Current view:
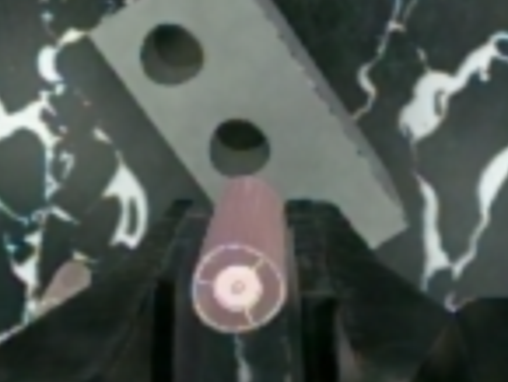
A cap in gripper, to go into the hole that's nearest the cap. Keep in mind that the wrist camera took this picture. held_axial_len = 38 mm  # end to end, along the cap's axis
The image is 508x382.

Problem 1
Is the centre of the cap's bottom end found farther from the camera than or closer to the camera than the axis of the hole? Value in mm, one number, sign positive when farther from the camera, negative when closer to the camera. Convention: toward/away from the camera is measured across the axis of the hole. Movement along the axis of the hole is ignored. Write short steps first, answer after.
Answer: Leading end at [248, 208], hole at [238, 148]
Gap along the axis ≈ 46.4 mm
Pushed straight in, it lands at [255, 140]
Its miss has a component of 11.0 px closer to the camera
Scale that way ≈ 4.19 px/mm
Offset = 11.0 / 4.19 = 2.6 mm
Final answer: -2.6
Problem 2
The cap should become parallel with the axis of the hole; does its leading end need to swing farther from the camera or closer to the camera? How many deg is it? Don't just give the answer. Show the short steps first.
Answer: If it were straight, the cap would be seen about 20° from end-on
It's seen about 16° from end-on
Its rear end leans 20 - 16 = 4° closer to the camera, so its leading end points farther from the camera
Final answer: 4 degrees closer
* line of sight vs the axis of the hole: 16 degrees
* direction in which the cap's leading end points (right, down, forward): [-0.05, -0.17, 0.98]
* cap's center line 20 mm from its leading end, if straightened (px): [243, 252]
